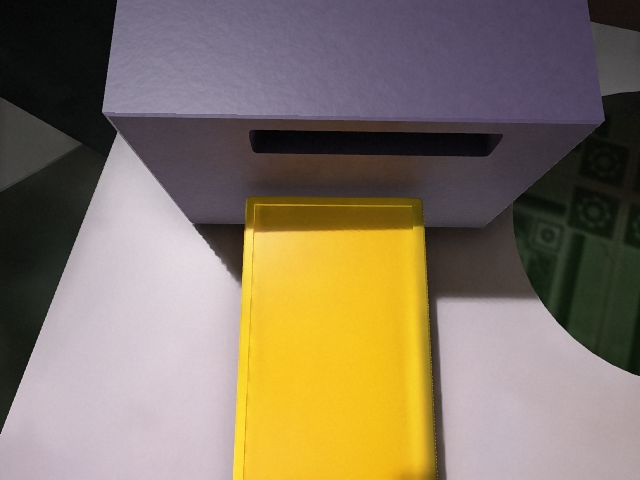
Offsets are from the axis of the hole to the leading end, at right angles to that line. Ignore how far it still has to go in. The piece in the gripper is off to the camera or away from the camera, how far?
Away from the camera, 22.0 mm.
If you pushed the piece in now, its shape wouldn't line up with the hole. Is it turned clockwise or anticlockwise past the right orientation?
It's turned anticlockwise past it.
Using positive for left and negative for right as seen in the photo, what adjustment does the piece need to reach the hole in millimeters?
-7.9 mm
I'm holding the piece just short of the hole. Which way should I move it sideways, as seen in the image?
Right.
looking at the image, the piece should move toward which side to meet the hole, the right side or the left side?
the right side
